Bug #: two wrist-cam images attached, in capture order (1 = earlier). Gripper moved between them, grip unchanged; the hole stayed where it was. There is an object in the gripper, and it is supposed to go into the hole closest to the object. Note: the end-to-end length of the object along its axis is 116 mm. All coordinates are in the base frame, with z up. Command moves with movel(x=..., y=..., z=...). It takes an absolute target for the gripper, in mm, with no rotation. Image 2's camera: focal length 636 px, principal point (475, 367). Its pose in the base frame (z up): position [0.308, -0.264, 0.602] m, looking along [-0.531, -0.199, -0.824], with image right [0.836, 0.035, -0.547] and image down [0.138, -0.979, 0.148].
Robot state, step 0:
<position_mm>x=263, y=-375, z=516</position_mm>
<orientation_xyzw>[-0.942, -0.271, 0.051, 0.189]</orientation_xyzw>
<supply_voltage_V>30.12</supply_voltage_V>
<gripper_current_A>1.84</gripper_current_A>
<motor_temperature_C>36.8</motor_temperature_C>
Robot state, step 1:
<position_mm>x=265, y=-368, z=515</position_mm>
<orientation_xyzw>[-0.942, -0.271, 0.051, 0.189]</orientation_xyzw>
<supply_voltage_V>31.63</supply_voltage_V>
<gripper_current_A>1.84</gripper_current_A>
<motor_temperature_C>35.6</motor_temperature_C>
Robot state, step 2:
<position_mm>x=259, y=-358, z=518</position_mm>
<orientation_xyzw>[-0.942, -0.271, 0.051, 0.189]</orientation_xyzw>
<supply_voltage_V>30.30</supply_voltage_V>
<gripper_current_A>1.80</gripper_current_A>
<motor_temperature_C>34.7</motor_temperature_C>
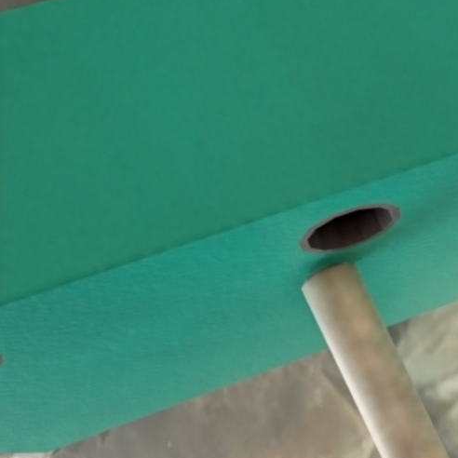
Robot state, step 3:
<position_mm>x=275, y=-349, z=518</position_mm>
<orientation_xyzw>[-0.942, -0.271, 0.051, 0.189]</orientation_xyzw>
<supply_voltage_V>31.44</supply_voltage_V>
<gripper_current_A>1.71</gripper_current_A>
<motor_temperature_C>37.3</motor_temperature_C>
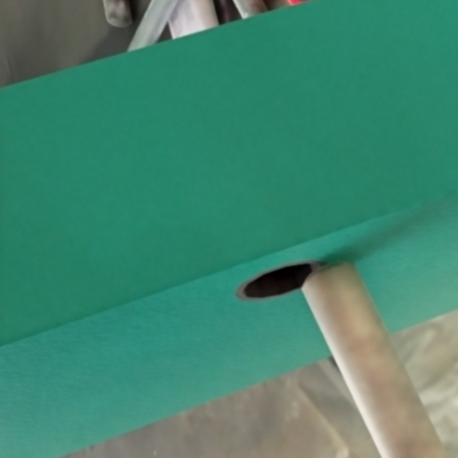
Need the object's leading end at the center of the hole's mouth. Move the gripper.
movel(x=270, y=-351, z=523)
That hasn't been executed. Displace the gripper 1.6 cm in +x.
movel(x=291, y=-349, z=518)
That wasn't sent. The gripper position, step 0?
x=263, y=-375, z=516
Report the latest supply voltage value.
31.44 V
